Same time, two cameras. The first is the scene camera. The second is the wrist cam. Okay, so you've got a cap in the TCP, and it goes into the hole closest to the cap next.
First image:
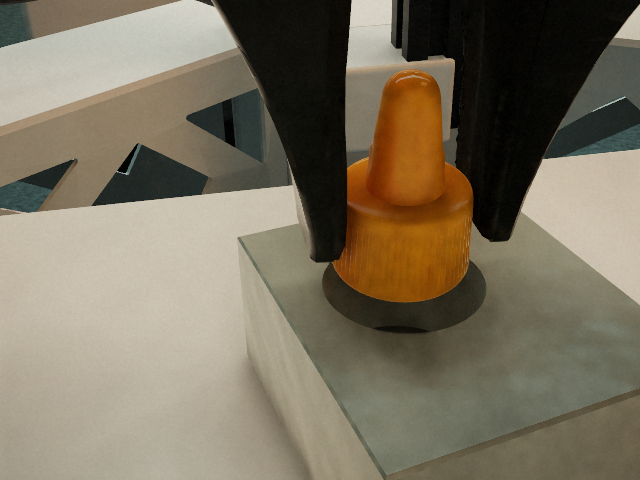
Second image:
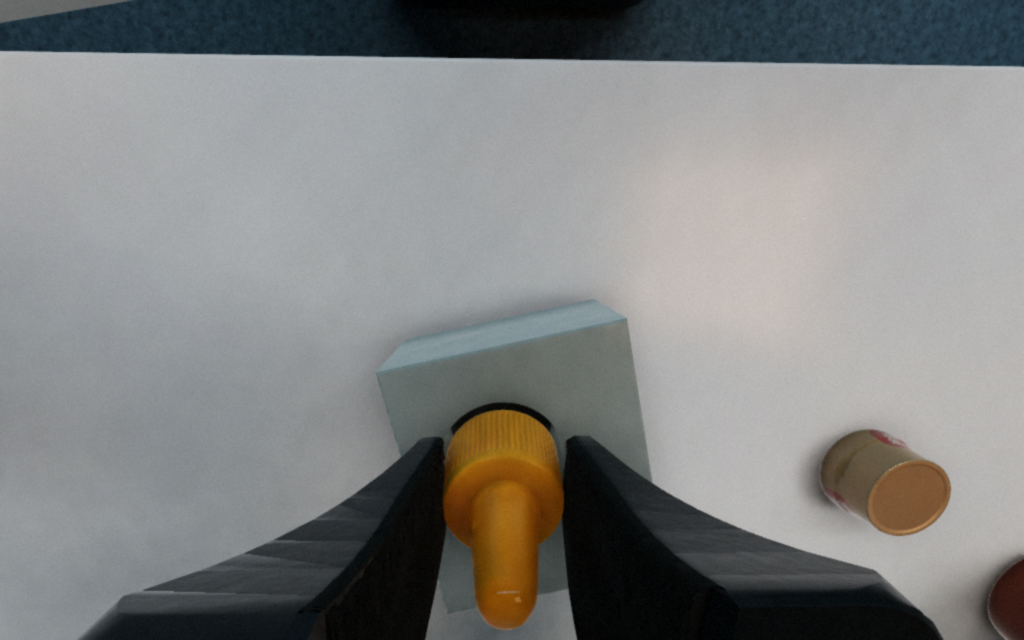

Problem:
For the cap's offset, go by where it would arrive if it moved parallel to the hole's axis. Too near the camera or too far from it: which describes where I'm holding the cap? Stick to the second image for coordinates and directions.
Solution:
Too near the camera.
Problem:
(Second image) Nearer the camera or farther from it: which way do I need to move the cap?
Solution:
Farther from it.
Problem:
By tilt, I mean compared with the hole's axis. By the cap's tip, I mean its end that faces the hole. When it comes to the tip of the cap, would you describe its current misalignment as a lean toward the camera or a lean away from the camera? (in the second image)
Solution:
Toward
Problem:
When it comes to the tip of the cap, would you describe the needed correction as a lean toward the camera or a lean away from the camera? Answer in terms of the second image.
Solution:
Away
